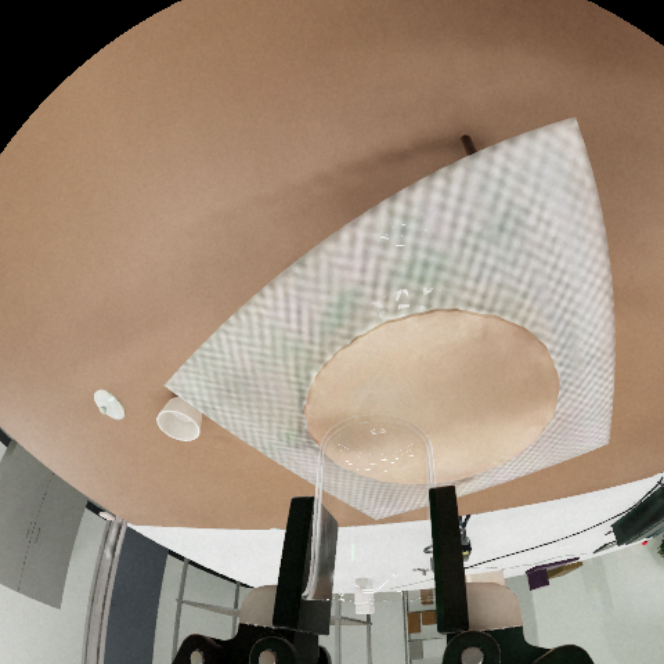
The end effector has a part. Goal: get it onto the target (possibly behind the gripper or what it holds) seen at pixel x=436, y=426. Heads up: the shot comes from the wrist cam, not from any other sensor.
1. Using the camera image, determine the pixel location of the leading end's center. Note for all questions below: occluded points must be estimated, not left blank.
(375, 437)
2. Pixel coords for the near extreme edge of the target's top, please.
(438, 313)
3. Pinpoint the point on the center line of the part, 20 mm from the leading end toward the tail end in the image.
(375, 498)
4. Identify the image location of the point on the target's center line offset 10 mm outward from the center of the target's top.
(441, 451)
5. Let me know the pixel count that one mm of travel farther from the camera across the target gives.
1.9
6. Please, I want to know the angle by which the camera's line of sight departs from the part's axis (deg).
60
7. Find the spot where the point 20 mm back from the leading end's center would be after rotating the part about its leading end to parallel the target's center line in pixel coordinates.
(377, 495)
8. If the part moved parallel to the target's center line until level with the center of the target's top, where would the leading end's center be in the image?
(375, 427)
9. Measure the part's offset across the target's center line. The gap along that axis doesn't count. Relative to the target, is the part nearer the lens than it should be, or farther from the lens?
Nearer
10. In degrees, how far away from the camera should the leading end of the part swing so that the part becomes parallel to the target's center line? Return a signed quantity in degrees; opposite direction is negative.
6
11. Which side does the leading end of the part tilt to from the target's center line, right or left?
Right
